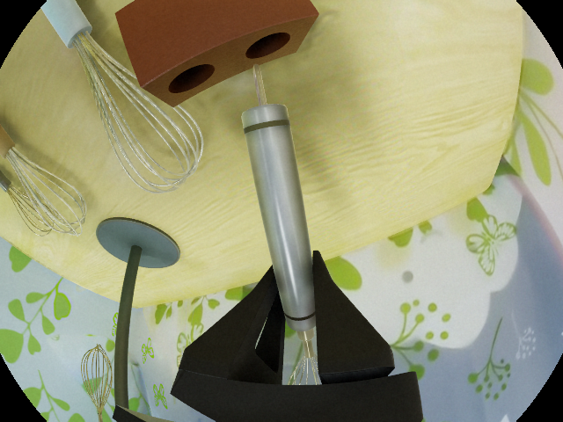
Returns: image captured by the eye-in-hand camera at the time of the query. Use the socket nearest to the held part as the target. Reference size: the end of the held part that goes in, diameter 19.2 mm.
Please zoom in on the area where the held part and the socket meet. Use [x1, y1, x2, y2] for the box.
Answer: [140, 0, 380, 240]
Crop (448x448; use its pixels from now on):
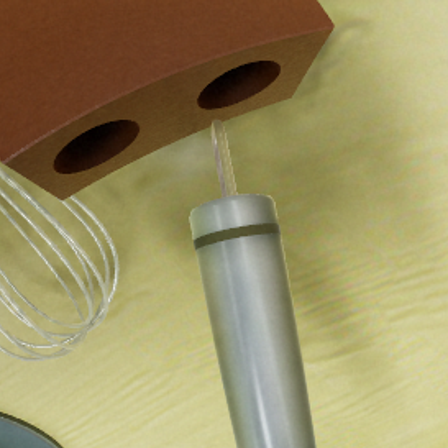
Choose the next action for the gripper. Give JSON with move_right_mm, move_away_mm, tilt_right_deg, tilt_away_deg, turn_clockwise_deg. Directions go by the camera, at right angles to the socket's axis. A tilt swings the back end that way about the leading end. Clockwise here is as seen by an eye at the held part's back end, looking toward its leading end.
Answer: {"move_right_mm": 8.7, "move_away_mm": -1.9, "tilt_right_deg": 15, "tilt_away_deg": 5, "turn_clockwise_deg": 0}
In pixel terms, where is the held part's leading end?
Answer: (215, 121)
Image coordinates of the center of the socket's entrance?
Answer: (239, 85)
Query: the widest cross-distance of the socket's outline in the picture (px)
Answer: 91 px
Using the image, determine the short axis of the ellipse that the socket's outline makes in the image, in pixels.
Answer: 33 px
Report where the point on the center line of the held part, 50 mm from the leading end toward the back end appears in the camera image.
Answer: (254, 331)
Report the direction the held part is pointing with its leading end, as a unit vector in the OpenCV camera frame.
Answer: [-0.18, -0.95, -0.27]
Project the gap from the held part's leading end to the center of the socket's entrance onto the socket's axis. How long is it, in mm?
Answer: 4.9 mm
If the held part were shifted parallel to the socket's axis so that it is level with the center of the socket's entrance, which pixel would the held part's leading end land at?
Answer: (206, 105)
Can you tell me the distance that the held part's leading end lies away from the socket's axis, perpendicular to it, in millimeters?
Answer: 8.9 mm
